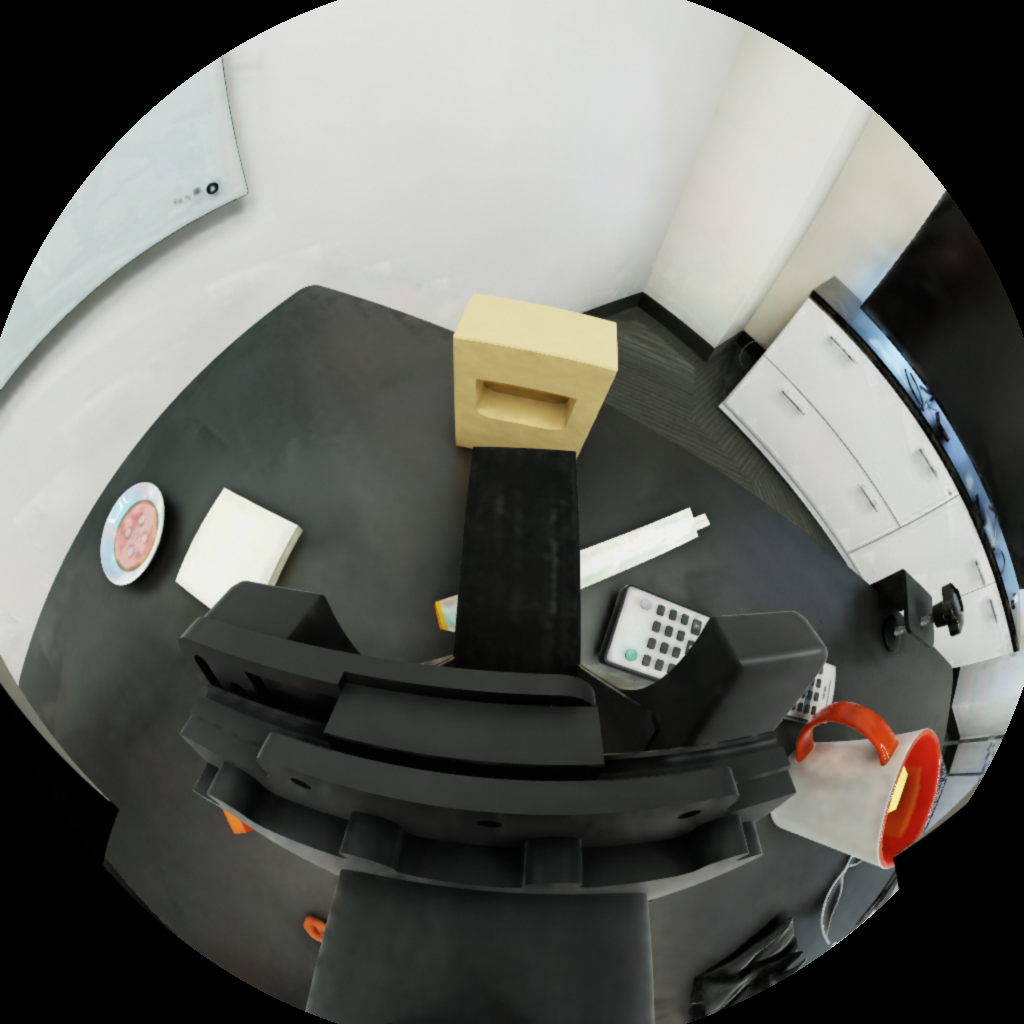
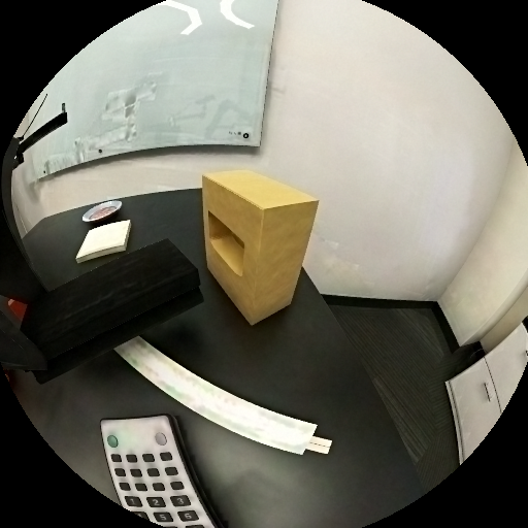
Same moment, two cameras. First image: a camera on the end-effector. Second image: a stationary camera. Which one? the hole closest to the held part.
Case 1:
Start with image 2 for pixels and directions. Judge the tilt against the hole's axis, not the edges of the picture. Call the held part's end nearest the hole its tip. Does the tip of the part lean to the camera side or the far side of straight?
It leans to the far side, by 6°.
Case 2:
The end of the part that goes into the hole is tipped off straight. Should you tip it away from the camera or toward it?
toward
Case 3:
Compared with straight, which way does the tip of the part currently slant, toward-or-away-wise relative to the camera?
Away from the camera
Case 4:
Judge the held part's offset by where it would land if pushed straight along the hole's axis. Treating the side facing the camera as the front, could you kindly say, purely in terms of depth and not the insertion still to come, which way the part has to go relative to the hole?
Toward the back
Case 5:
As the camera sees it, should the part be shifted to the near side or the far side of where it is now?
the far side
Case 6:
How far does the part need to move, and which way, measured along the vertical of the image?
9 mm toward the top
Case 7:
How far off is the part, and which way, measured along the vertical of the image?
9 mm toward the bottom
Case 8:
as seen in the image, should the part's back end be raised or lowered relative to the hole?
it should be raised.
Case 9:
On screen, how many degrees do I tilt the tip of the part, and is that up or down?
4°, down
